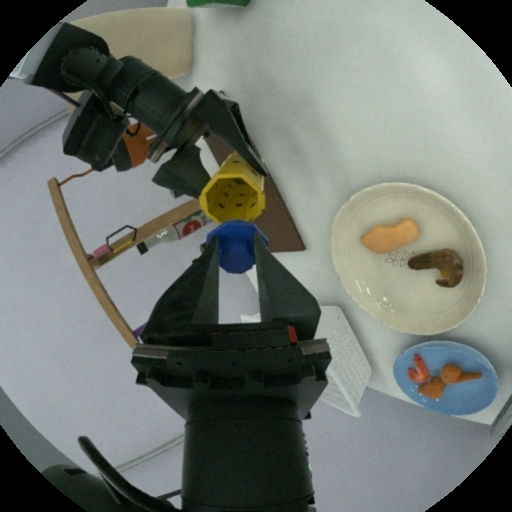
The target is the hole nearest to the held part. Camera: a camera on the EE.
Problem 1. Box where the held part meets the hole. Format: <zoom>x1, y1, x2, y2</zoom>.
<zoom>150, 120, 340, 310</zoom>
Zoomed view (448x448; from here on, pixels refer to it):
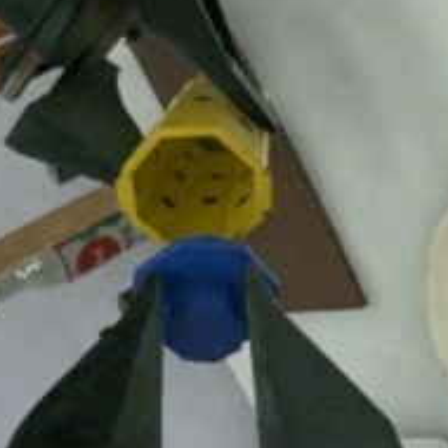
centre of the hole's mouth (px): [193, 193]
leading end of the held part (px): [203, 275]
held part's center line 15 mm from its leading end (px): [204, 305]
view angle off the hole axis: 26°
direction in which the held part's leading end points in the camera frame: [-0.08, -0.71, 0.70]
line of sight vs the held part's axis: 40°
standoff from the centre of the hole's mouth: 7.1 mm
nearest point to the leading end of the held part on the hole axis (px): [189, 203]
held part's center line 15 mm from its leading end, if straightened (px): [197, 301]
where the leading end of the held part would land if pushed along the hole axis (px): [206, 263]
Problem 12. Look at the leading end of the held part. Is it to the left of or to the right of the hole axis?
right
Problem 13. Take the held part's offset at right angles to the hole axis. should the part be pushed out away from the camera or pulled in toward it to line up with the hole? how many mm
pulled in toward the camera, 25.3 mm
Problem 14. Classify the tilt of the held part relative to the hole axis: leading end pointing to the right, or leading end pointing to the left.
left
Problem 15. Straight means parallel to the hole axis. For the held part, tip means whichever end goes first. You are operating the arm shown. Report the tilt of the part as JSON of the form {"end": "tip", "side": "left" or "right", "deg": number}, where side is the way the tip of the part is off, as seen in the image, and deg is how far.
{"end": "tip", "side": "left", "deg": 9}
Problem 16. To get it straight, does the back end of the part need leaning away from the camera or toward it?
Toward the camera
